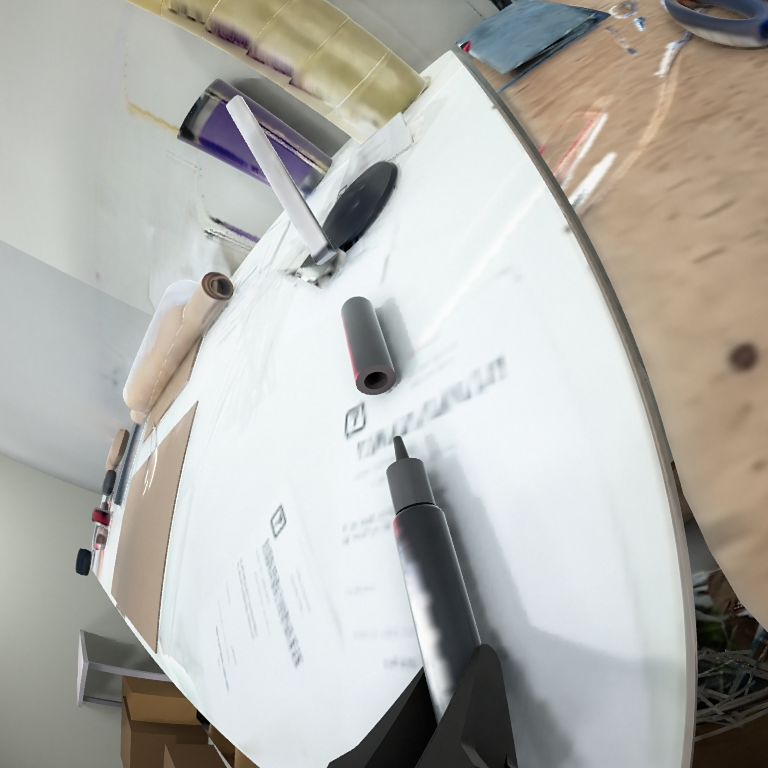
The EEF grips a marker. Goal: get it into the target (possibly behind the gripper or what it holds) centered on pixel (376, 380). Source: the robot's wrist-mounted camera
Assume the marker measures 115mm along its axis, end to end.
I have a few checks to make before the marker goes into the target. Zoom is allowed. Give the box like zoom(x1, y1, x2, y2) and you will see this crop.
zoom(280, 330, 500, 550)
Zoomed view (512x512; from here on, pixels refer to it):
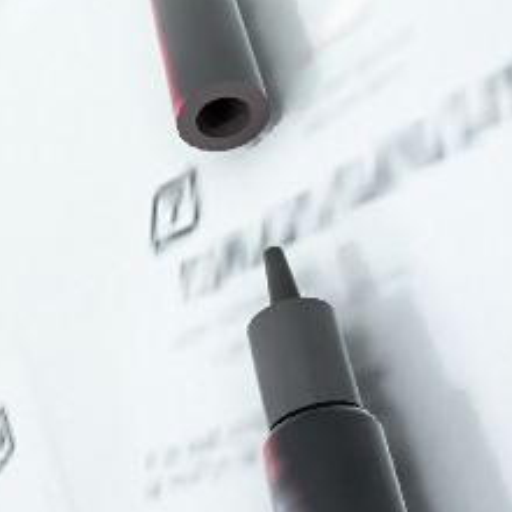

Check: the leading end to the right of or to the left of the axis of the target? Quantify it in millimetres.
1.7 mm right

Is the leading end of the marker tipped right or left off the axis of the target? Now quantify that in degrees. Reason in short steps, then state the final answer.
Leading end at (272, 251)
30 mm back along its center line: (322, 445)
If it were straight, that would be at (329, 448)
The difference has a component of 5.9 px left
At about 8.54 px/mm, that's 5.9 / 8.54 = 0.7 mm
Its tail end leans asin(0.7 / 30) = 1° that way, so its leading end points right
Answer: 1° right

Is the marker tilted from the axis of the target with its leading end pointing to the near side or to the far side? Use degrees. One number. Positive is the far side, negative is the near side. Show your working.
If it were straight, the marker would be seen about 55° from end-on
It's seen about 52° from end-on
Its tail end leans 55 - 52 = 3° to the near side, so its leading end points to the far side
Answer: 3

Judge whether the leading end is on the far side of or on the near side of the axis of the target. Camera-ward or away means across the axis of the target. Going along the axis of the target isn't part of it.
near side
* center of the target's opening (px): (223, 118)
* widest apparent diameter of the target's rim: 57 px
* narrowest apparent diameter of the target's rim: 40 px
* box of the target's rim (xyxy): [195, 97, 251, 138]
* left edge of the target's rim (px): (196, 125)
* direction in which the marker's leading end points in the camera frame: [-0.17, -0.67, 0.72]
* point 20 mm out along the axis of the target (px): (249, 214)

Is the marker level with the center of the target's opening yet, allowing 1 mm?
no
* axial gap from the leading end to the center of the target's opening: 28.8 mm
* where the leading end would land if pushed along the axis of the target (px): (231, 106)
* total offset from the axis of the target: 2.6 mm
